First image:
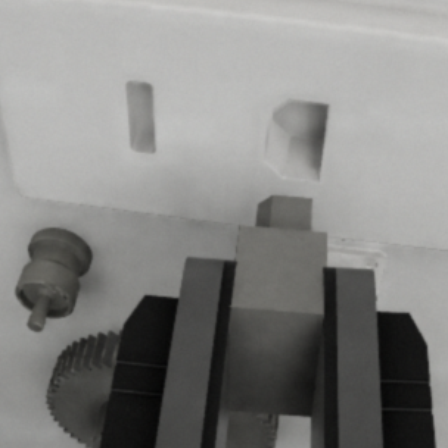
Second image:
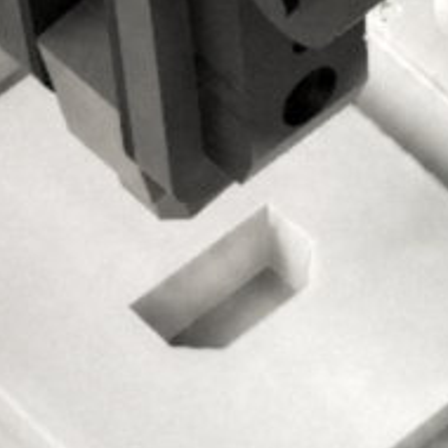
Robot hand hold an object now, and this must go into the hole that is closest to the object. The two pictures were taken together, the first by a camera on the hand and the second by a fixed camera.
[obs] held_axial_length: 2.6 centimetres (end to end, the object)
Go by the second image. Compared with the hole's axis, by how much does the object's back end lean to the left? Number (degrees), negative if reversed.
+9
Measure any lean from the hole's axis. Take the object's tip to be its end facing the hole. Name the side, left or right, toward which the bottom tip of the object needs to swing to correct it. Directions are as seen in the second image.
left
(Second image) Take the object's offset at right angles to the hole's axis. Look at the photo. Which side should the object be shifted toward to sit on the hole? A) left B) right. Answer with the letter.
B
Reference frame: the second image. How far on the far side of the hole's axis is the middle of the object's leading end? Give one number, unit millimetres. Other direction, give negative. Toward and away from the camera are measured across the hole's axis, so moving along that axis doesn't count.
-0.8
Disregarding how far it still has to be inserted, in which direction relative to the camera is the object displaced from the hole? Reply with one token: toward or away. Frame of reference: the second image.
toward
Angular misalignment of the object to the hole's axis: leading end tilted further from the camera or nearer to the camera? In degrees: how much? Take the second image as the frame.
further, 3°
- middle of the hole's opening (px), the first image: (295, 142)
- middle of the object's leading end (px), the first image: (281, 238)
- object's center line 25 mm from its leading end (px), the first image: (273, 361)
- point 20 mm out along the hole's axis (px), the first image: (281, 228)
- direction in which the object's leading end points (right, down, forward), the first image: [-0.02, -0.61, 0.79]
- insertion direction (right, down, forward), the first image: [0.06, -0.72, 0.70]
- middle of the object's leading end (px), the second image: (211, 154)
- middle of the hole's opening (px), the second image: (232, 283)
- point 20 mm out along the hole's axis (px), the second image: (228, 167)
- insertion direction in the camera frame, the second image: [-0.04, 0.55, 0.84]
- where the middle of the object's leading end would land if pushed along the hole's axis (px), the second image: (216, 291)
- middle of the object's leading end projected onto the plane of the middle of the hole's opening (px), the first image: (298, 134)
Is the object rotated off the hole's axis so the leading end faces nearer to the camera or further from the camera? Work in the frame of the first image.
further
